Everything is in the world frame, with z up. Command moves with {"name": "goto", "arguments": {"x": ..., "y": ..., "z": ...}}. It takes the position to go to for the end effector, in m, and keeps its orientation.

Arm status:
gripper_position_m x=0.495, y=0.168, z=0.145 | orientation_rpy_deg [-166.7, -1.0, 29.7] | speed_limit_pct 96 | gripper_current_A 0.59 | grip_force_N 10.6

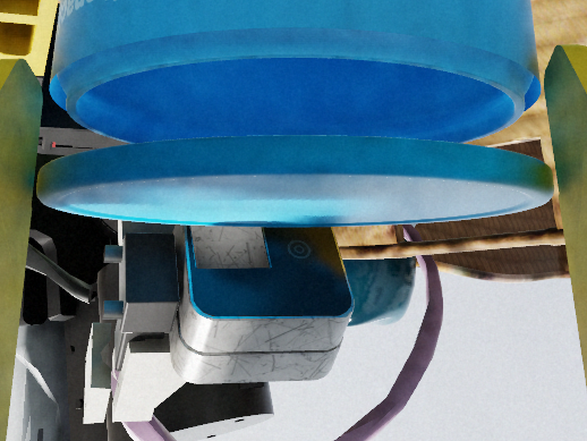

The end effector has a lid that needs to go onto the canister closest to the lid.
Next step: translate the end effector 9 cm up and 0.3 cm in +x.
{"name": "goto", "arguments": {"x": 0.498, "y": 0.168, "z": 0.235}}
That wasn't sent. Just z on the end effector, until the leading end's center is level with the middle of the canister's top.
{"name": "goto", "arguments": {"x": 0.495, "y": 0.168, "z": 0.134}}
